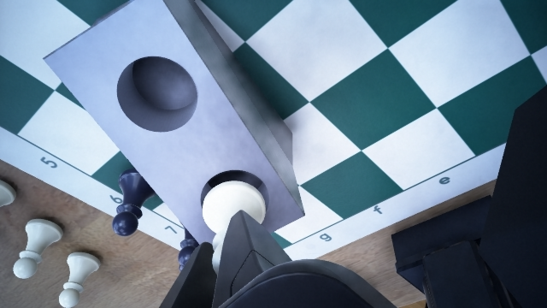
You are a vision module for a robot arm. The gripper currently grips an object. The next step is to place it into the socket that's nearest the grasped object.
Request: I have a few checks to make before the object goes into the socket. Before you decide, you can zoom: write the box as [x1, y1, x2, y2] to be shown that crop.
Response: [150, 130, 290, 270]
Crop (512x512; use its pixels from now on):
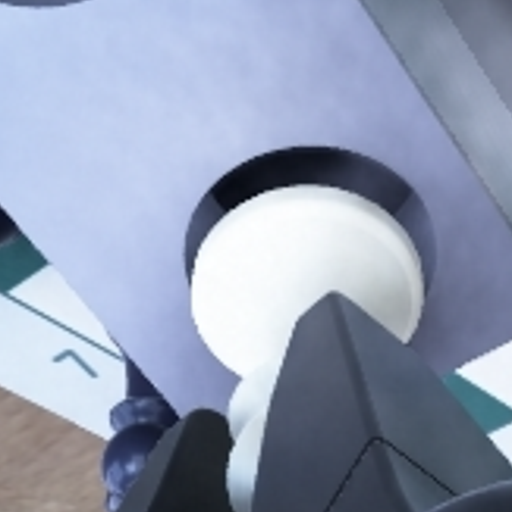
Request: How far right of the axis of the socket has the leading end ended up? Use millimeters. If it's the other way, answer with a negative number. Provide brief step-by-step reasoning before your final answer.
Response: Leading end at [308, 278], socket at [311, 256]
Gap along the axis ≈ 0.1 mm
Pushed straight in, it lands at [308, 278]
Its miss has a component of 3.0 px left
Scale that way ≈ 11.16 px/mm
Offset = 3.0 / 11.16 = 0.3 mm
Answer: -0.3
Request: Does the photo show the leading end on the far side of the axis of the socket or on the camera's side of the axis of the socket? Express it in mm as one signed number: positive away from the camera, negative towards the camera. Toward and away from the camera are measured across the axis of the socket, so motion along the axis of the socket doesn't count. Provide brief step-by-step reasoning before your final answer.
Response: Leading end at [308, 278], socket at [311, 256]
Gap along the axis ≈ 0.1 mm
Pushed straight in, it lands at [308, 278]
Its miss has a component of 21.9 px away from the camera
Scale that way ≈ 9.33 px/mm
Offset = 21.9 / 9.33 = 2.3 mm
Answer: 2.3
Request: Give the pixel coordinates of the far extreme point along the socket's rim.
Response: [310, 358]
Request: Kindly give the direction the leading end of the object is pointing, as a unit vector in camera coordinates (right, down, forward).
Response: [-0.08, -0.44, 0.90]
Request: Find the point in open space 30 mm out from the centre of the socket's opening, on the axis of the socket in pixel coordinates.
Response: [310, 481]
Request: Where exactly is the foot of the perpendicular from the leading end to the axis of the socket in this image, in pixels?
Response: [311, 256]
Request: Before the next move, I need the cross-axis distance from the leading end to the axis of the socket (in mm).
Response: 2.4 mm
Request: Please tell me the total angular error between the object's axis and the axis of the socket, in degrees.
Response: 0°
